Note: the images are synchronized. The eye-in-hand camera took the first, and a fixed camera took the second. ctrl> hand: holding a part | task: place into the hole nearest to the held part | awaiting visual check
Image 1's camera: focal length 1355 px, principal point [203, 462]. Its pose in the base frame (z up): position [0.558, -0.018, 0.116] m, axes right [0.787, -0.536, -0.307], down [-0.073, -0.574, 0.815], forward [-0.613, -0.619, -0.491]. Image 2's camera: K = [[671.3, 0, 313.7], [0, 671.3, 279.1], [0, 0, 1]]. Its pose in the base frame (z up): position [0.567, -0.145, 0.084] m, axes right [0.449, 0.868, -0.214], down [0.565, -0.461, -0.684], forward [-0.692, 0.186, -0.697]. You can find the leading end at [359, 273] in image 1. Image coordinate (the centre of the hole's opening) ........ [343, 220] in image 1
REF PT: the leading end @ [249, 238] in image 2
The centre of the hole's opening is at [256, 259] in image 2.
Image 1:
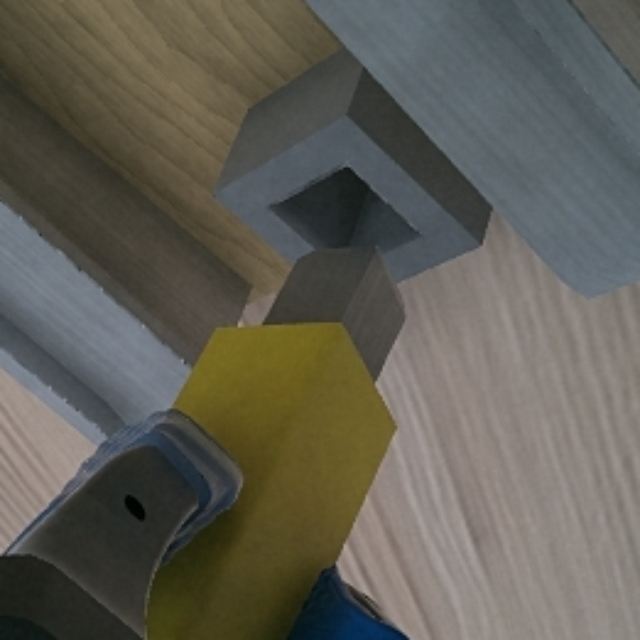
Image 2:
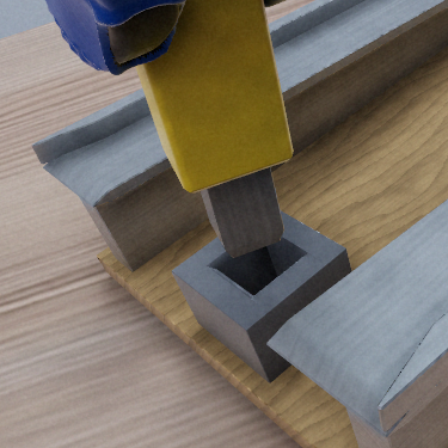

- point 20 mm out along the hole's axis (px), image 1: [305, 330]
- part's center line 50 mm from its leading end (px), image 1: [208, 570]
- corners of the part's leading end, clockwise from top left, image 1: [309, 246], [379, 240], [408, 300], [340, 304]
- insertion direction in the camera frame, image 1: [0.31, -0.82, 0.49]
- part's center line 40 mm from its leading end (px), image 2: [195, 39]
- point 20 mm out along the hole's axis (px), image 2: [228, 186]
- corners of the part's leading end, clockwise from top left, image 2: [216, 233], [266, 216], [284, 242], [231, 261]
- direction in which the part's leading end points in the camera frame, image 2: [0.16, 0.76, 0.63]
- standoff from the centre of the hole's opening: 10.5 mm
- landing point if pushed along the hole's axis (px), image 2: [263, 274]
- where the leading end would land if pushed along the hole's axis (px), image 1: [378, 216]

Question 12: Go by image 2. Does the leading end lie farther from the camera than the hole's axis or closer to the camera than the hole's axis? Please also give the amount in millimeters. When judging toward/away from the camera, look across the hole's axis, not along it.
closer, 5.3 mm

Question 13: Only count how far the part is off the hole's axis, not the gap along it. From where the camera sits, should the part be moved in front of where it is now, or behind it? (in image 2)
behind

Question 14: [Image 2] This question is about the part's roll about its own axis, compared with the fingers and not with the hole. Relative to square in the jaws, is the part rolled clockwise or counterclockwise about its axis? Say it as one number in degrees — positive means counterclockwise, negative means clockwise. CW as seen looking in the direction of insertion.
-22

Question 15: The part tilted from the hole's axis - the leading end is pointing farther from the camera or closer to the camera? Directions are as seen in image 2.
closer

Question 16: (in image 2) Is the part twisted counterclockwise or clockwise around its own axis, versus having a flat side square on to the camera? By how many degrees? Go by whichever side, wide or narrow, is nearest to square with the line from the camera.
counterclockwise, 9 deg

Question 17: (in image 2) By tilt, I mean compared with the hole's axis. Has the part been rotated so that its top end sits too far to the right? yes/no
yes

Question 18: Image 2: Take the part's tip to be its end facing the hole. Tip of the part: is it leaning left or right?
Left.

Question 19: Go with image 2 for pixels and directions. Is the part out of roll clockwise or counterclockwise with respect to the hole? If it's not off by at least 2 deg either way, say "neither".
clockwise
